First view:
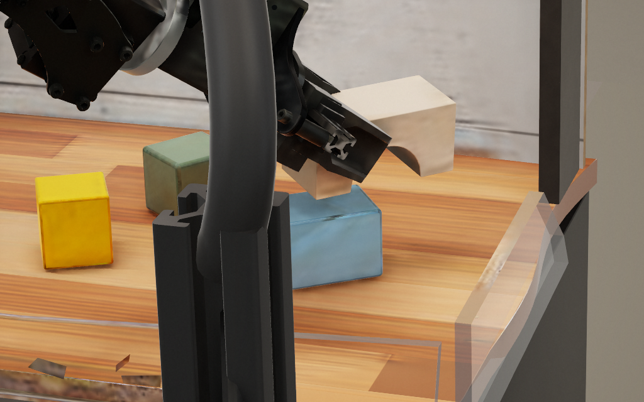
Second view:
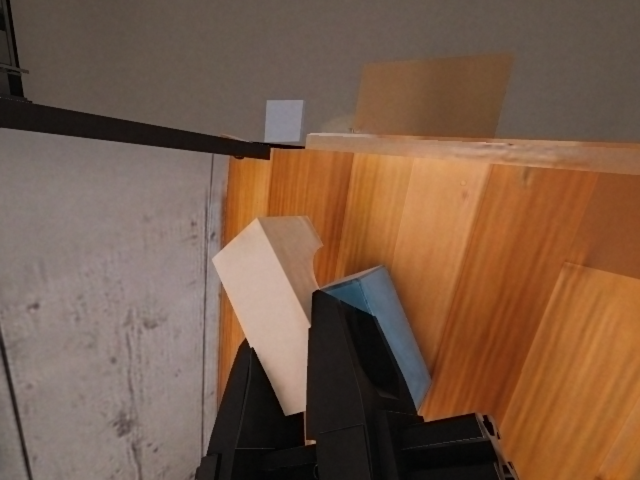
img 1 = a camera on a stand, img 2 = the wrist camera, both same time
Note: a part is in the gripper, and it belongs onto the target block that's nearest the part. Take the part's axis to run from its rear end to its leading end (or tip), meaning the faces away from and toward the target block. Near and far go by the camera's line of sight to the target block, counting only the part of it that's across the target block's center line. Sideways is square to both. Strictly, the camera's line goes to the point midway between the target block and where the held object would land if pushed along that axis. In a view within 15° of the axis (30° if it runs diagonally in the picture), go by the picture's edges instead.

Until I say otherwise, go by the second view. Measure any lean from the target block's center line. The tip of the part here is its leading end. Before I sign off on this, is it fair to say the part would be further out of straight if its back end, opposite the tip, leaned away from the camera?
No
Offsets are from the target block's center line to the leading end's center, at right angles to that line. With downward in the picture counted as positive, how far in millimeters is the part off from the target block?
-28.3 mm
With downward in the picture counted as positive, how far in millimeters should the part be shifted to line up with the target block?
+28.3 mm
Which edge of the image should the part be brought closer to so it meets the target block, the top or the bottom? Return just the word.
bottom
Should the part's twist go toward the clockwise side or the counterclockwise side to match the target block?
clockwise
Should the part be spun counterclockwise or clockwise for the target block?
Clockwise
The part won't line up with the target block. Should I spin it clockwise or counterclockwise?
Spin it 10° clockwise.
